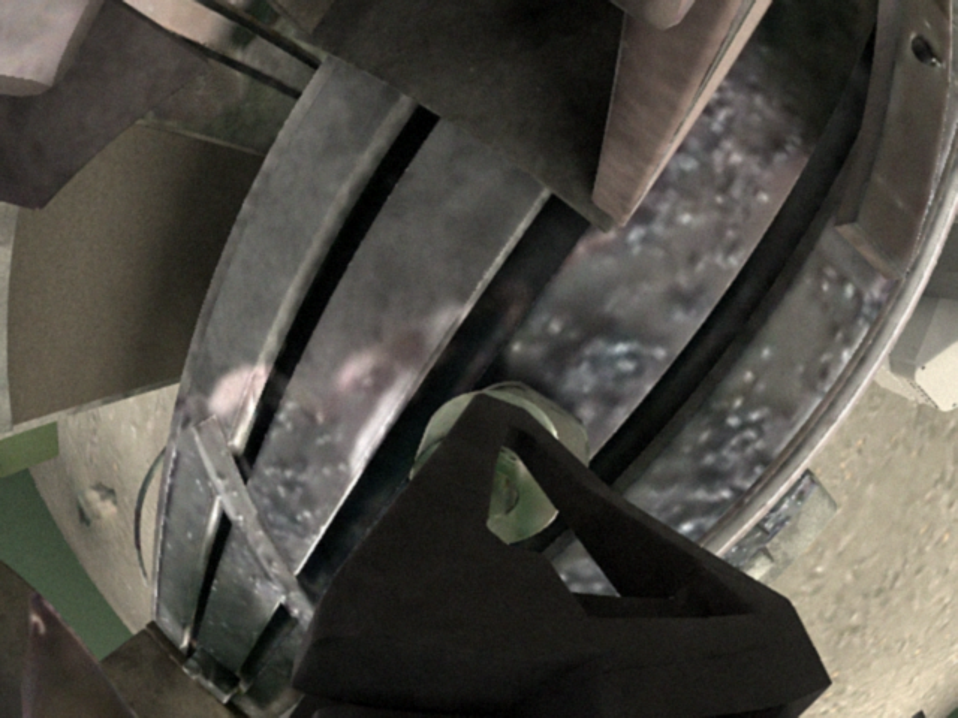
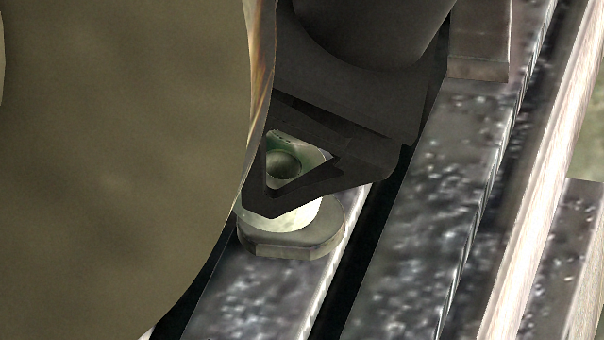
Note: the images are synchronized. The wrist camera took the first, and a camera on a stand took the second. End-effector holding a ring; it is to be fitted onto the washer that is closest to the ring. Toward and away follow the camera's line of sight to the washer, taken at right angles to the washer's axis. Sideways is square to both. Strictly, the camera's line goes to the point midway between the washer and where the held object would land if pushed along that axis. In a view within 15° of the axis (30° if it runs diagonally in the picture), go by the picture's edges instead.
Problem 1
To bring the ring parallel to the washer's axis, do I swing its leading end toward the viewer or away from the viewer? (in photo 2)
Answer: toward
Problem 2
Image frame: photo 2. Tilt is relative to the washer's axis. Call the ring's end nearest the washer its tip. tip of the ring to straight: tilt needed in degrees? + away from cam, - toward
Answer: -9.8°
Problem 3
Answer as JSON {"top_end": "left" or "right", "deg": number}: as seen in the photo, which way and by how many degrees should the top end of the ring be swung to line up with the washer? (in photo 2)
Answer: {"top_end": "left", "deg": 12.7}
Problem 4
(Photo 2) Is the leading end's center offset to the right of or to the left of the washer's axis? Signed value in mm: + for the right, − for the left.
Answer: -7
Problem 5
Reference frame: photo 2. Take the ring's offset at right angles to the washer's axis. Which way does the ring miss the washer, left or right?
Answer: left
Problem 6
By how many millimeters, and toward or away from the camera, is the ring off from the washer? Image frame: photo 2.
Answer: 3 mm away from the camera.
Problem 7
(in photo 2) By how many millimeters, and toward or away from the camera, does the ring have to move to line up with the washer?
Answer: 3 mm toward the camera.
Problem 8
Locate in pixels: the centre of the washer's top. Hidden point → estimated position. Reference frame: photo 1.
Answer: (516, 455)
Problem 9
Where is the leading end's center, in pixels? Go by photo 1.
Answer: (490, 449)
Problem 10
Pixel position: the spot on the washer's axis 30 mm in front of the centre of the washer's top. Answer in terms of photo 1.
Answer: (494, 501)
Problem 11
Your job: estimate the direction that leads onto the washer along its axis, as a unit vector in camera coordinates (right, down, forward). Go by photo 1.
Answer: [0.26, -0.18, 0.95]
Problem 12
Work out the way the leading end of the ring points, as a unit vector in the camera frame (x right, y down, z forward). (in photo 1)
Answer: [0.09, -0.40, 0.91]
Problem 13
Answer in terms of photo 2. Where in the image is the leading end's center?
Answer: (272, 197)
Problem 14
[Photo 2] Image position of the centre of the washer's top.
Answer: (290, 216)
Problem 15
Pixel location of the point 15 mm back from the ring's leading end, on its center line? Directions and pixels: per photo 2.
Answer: (278, 173)
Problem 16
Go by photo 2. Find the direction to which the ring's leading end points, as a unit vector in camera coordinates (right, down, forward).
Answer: [-0.19, 0.67, 0.71]
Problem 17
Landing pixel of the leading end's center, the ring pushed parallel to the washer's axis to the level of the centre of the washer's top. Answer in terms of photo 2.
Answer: (273, 213)
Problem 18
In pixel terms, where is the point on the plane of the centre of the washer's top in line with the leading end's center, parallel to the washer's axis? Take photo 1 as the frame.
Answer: (497, 439)
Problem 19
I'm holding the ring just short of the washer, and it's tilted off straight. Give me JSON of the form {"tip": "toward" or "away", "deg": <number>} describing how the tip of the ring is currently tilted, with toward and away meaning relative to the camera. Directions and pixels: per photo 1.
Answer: {"tip": "toward", "deg": 8.1}
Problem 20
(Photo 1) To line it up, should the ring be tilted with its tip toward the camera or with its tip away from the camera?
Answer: Tilt it 8.1° with its tip away from the camera.
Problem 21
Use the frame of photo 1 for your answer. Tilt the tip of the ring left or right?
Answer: Right
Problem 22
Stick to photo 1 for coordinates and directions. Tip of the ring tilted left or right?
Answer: Left
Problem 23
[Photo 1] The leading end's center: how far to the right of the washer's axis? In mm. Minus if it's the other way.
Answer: -8
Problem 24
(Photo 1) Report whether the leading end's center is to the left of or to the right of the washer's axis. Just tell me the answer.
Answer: left
